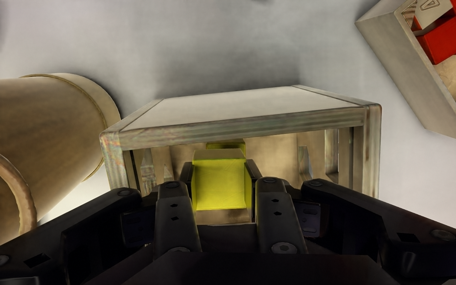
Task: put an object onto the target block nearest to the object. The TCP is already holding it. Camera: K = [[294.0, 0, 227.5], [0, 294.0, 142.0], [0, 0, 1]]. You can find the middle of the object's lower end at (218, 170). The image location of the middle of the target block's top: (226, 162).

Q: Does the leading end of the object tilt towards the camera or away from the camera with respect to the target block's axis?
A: away
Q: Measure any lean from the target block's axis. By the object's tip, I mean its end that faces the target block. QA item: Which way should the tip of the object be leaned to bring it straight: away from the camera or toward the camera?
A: The tip should be leaned 4° toward the camera.
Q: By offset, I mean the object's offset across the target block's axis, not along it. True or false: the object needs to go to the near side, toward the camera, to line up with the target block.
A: False
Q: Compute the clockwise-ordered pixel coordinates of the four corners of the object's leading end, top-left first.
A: (194, 149), (240, 148), (241, 191), (196, 193)
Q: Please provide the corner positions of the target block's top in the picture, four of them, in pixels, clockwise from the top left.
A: (205, 143), (245, 142), (246, 179), (207, 181)
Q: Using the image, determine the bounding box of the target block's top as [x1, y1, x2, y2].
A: [205, 142, 246, 181]
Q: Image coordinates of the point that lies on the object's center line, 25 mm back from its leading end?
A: (219, 183)
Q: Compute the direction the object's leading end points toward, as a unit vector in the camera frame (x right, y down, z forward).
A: [-0.07, -0.18, 0.98]
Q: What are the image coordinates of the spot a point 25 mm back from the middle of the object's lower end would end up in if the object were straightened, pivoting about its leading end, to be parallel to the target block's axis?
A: (219, 186)
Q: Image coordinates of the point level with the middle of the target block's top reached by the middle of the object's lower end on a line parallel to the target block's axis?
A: (217, 157)
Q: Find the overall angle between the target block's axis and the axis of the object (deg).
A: 5 degrees
